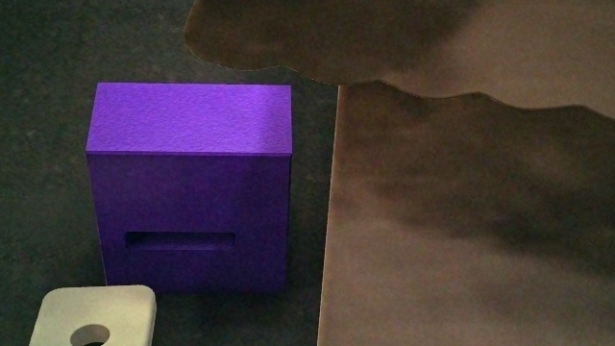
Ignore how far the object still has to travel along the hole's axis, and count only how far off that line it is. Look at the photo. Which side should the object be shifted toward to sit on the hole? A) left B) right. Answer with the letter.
B
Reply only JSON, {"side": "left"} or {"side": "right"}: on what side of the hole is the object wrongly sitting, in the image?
{"side": "left"}
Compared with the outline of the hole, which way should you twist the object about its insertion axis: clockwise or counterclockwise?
Twist it clockwise.
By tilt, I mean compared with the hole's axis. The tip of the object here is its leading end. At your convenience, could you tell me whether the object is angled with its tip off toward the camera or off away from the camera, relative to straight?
Away
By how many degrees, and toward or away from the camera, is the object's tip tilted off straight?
14 degrees, away from the camera.
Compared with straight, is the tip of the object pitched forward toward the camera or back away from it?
The tip is pitched back away from the camera.
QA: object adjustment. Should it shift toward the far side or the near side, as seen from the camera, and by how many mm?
Near side, 5.5 mm
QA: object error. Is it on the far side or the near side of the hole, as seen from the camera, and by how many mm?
Far side, 5.5 mm
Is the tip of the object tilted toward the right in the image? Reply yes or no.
yes
